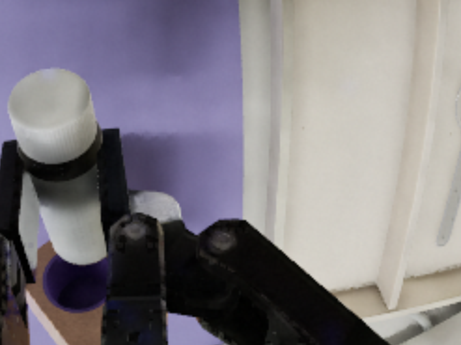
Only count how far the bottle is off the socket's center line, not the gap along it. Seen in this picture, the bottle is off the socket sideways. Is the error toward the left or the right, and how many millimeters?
Toward the right, 6.1 mm
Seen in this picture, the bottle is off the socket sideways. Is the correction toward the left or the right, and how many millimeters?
Toward the left, 6.1 mm
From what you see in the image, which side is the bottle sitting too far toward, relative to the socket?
The right
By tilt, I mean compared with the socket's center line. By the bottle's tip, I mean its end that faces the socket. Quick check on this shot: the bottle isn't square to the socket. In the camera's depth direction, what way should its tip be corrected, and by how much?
Toward the camera, 3°
